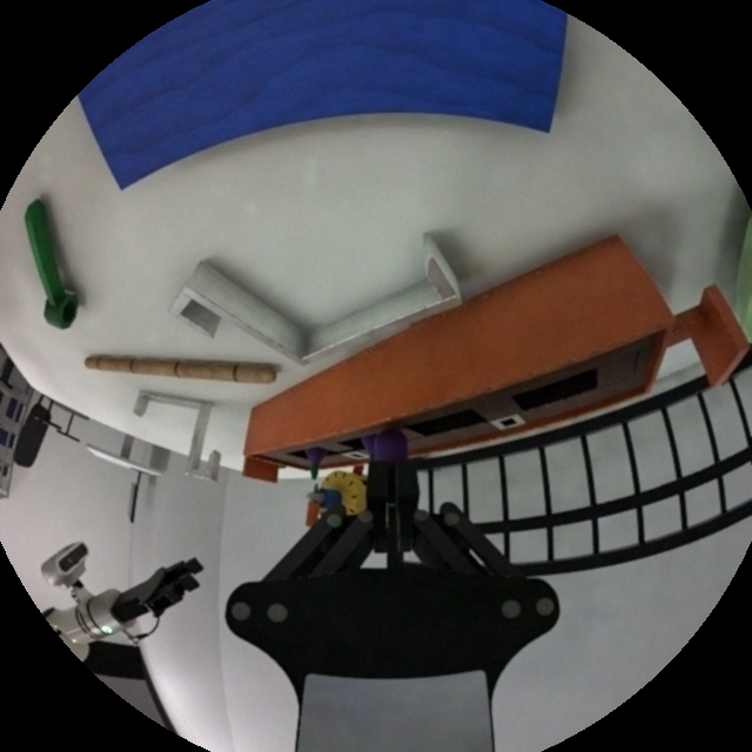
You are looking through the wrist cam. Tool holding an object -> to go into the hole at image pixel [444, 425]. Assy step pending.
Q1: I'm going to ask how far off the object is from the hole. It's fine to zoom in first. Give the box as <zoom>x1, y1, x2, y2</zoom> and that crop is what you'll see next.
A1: <zoom>230, 250, 530, 550</zoom>
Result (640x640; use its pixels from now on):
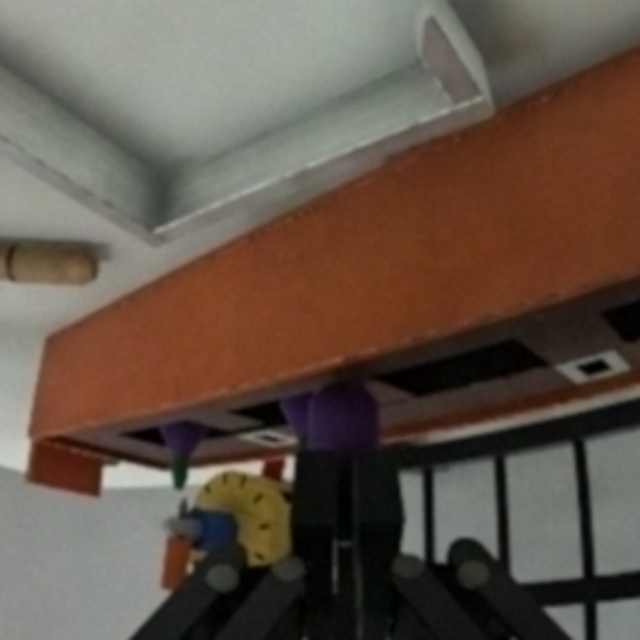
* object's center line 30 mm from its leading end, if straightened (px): (342, 530)
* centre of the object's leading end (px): (343, 392)
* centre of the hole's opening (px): (458, 373)

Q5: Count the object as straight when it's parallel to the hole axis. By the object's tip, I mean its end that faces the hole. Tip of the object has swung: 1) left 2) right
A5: 1

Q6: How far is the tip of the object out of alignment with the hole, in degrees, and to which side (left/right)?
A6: 2 degrees, left
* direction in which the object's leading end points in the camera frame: [0.02, -0.76, 0.65]

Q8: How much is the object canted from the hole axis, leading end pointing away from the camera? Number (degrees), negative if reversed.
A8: 12
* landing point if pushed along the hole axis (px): (343, 377)
